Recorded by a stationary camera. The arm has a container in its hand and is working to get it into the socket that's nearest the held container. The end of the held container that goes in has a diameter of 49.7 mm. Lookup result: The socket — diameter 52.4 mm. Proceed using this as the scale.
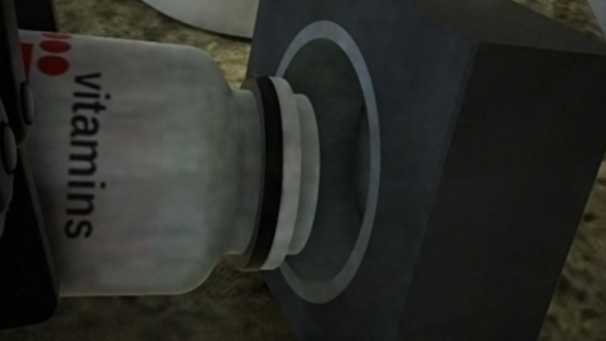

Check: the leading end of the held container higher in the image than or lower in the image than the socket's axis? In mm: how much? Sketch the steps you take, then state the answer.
Leading end at (295, 173), socket at (311, 160)
Gap along the axis ≈ 2.9 mm
Pushed straight in, it lands at (308, 174)
Its miss has a component of 13.3 px down in the image
Scale that way ≈ 4.67 px/mm
Offset = 13.3 / 4.67 = 2.8 mm
=> 2.8 mm lower

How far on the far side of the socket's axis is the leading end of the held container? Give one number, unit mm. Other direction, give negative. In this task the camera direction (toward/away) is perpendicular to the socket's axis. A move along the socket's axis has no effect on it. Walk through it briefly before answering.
Leading end at (295, 173), socket at (311, 160)
Gap along the axis ≈ 2.9 mm
Pushed straight in, it lands at (308, 174)
Its miss has a component of 3.0 px away from the camera
Scale that way ≈ 1.93 px/mm
Offset = 3.0 / 1.93 = 1.6 mm
=> +1.6

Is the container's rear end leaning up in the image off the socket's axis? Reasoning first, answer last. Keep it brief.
Leading end at (295, 173)
50 mm back along its center line: (44, 163)
If it were straight, that would be at (45, 170)
The difference has a component of 7.0 px up in the image
At about 5.33 px/mm, that's 7.0 / 5.33 = 1.3 mm
Its rear end leans asin(1.3 / 50) = 1° that way, so its leading end points down in the image
=> Yes

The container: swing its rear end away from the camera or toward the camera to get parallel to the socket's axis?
Toward
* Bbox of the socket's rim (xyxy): [266, 37, 370, 285]
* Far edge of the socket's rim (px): (266, 160)
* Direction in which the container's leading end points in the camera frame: [0.94, 0.06, 0.33]
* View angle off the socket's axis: 66°
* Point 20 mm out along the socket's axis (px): (221, 158)
